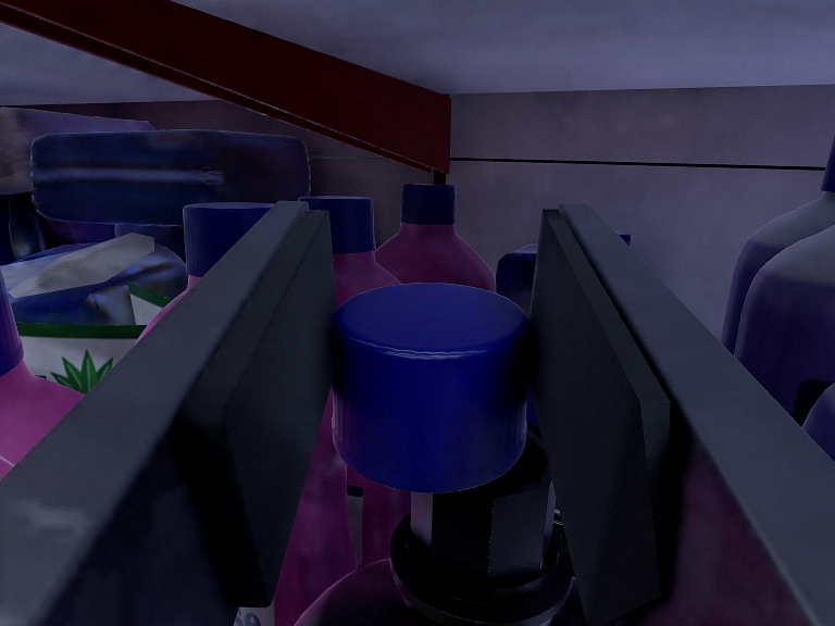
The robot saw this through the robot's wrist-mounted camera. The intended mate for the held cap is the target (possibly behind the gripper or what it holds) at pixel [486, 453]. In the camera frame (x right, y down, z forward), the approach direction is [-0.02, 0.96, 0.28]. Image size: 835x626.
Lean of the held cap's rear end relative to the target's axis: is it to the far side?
no

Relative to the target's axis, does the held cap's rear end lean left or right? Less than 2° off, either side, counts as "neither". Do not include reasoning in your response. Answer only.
neither

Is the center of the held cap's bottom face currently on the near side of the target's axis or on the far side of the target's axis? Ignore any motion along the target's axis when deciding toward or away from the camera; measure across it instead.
near side
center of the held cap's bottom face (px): (428, 429)
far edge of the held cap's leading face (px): (435, 383)
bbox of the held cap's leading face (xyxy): [332, 383, 525, 494]
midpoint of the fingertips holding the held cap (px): (431, 285)
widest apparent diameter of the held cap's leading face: 193 px
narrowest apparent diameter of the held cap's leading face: 111 px
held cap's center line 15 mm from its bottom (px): (430, 337)
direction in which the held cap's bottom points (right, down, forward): [-0.01, 0.93, 0.37]
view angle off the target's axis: 59.6°
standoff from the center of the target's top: 5 mm
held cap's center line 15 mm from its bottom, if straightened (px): (432, 334)
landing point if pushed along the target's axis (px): (427, 461)
